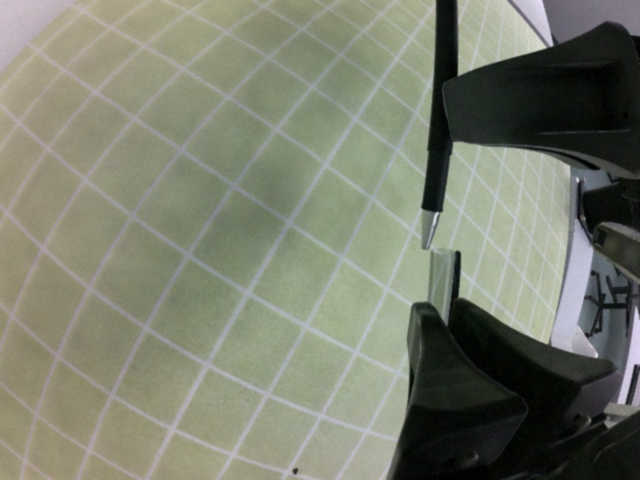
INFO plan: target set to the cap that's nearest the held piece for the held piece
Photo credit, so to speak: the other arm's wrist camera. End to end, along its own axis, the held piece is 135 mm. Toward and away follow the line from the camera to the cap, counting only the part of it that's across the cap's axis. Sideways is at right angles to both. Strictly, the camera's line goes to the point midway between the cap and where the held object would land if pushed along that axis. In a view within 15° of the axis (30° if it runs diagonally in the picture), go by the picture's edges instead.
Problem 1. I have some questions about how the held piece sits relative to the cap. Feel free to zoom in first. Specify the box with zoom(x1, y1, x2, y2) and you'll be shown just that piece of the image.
zoom(370, 160, 470, 260)
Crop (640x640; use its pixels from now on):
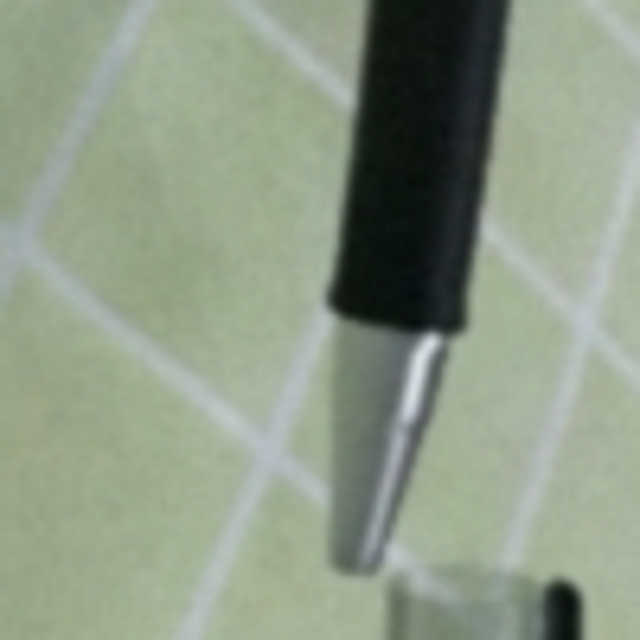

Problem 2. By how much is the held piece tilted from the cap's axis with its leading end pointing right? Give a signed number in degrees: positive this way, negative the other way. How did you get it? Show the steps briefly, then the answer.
Leading end at [351, 569]
30 mm back along its center line: [431, 70]
If it were straight, that would be at [359, 63]
The difference has a component of 72.1 px right
At about 17.08 px/mm, that's 72.1 / 17.08 = 4.2 mm
Its rear end leans asin(4.2 / 30) = 8° that way, so its leading end points left
Answer: -8

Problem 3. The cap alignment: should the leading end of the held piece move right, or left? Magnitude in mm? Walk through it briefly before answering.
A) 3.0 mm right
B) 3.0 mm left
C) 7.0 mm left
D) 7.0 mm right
Leading end at [351, 569], cap at [465, 583]
Gap along the axis ≈ 0.7 mm
Pushed straight in, it lands at [351, 582]
Its miss has a component of 113.7 px left
Scale that way ≈ 16.26 px/mm
Offset = 113.7 / 16.26 = 7.0 mm
Answer: D

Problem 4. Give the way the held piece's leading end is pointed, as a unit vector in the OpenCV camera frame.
[-0.08, 0.95, 0.30]

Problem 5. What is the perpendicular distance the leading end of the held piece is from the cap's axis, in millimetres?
7.1 mm
